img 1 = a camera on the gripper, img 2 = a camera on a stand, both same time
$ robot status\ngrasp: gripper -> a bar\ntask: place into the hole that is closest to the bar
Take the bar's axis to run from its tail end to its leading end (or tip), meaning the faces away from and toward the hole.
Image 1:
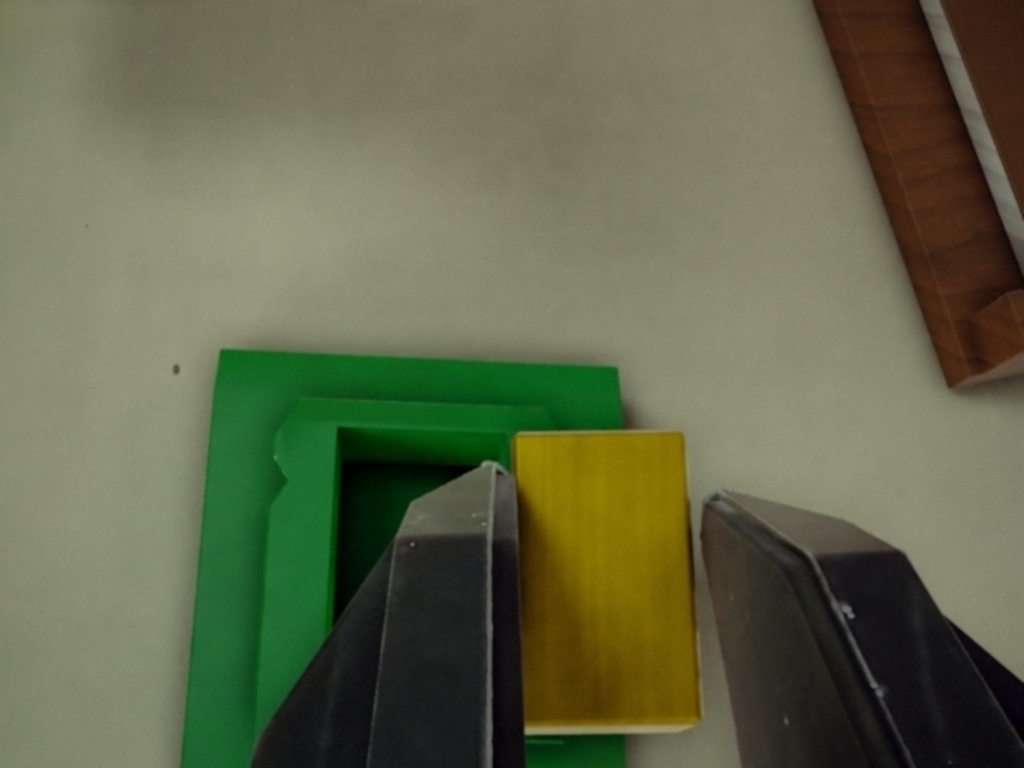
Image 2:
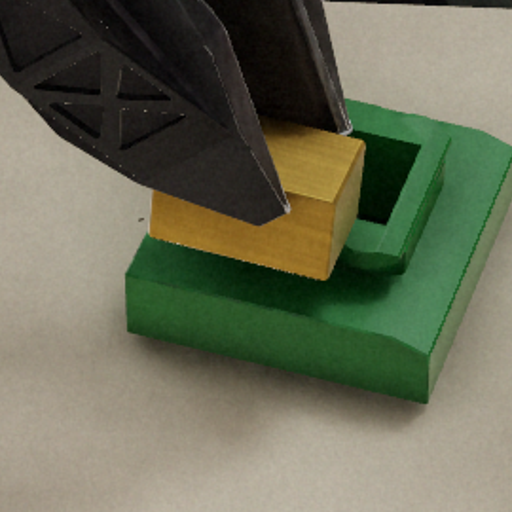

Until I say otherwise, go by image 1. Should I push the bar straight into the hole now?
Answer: Not yet. Swing the bar's tail end 7° right and 2° down in the image, pivoting on its leading end. Move the bar 17 mm left and 3 mm up in the image. Then push it straight in.
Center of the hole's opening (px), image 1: (417, 563)
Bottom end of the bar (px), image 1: (595, 596)
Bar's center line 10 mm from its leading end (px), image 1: (601, 579)
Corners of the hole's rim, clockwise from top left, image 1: (335, 425), (507, 432), (503, 708), (319, 705)
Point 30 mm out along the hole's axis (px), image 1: (429, 511)
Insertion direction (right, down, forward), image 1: [-0.11, 0.27, 0.96]
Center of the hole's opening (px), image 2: (312, 163)
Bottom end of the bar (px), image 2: (252, 228)
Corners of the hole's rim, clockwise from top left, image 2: (240, 103), (423, 144), (386, 226), (200, 183)
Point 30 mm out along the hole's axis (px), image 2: (314, 5)
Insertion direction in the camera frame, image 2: [-0.03, 0.72, 0.69]
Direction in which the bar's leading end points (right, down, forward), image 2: [-0.10, 0.79, 0.61]
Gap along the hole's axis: 2 mm
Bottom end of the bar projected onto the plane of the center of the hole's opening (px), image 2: (252, 241)
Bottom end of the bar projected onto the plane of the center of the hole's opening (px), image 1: (591, 598)

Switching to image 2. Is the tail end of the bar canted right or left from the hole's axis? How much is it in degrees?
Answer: Right, 4°

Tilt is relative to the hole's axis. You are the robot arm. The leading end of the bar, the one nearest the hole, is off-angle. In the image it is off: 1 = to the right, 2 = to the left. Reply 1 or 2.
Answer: 2
